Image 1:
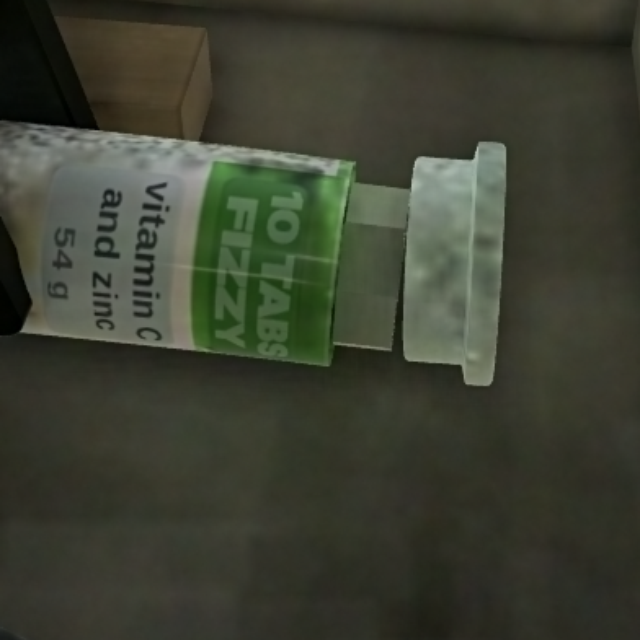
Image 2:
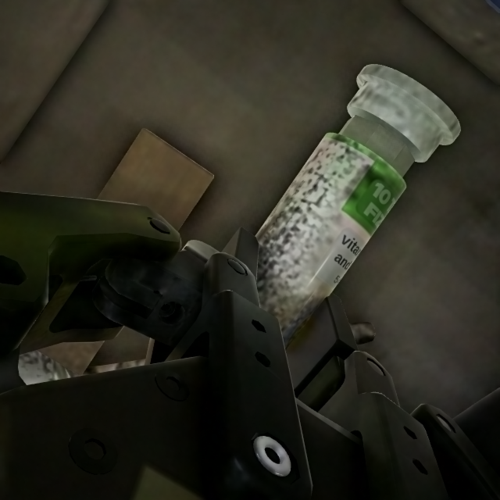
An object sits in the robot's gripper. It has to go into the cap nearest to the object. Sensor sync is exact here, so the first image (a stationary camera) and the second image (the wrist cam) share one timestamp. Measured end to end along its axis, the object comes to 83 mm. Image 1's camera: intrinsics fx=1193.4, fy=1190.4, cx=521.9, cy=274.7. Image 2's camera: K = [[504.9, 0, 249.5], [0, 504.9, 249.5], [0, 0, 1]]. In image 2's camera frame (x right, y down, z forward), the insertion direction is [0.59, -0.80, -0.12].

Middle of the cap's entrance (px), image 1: (412, 259)
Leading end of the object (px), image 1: (401, 271)
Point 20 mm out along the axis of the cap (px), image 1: (268, 251)
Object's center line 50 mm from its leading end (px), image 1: (37, 229)
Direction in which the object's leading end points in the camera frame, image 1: [0.99, 0.12, 0.10]
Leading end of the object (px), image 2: (380, 139)
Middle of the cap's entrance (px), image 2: (385, 134)
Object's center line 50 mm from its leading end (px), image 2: (284, 273)
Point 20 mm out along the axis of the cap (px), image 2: (344, 189)
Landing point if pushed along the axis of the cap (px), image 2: (384, 135)
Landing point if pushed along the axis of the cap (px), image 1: (411, 272)
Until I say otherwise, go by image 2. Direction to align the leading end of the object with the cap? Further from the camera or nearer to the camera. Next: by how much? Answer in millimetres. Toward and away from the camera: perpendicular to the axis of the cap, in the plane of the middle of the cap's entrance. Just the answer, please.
Nearer, 2.3 mm
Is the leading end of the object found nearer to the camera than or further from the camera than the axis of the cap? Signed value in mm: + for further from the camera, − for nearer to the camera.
2.3
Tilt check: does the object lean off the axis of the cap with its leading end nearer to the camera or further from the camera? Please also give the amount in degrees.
Further, 5 degrees
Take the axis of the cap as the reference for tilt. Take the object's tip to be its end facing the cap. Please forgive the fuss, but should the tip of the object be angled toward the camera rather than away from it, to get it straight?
Yes
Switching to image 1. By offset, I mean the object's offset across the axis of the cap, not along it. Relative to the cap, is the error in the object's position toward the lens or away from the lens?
Away from the lens
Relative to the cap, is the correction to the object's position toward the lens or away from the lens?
Toward the lens
